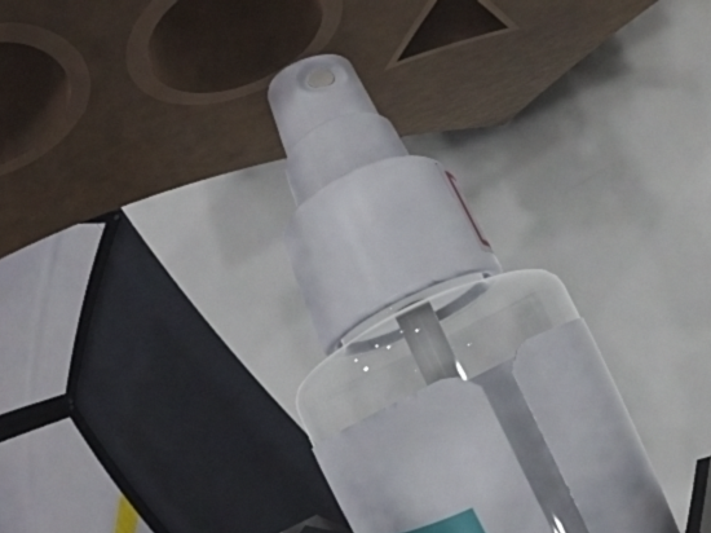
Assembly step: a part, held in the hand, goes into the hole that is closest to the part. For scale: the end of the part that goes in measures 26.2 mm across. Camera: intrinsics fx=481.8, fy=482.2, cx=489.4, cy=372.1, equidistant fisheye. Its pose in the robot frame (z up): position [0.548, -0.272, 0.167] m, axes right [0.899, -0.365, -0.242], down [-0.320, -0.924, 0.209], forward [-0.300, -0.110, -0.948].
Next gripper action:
Tilt the part's tail end 3° left and 8° farther from the camera, pivoting on its leading end. Shift the part 10 mm left. Then slide it straight in.
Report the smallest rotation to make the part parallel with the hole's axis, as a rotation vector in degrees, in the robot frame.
[6, 0, -6]
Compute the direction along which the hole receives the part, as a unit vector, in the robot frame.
[0.00, 1.00, 0.00]
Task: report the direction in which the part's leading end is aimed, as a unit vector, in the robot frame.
[-0.11, 0.99, -0.10]
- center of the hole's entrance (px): (236, 37)
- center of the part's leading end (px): (309, 81)
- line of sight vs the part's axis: 48°
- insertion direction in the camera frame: [-0.37, -0.92, -0.11]
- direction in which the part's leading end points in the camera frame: [-0.44, -0.90, 0.02]
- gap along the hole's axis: 14 mm
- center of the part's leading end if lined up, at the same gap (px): (251, 96)
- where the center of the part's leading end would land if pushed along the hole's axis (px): (290, 24)
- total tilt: 9°
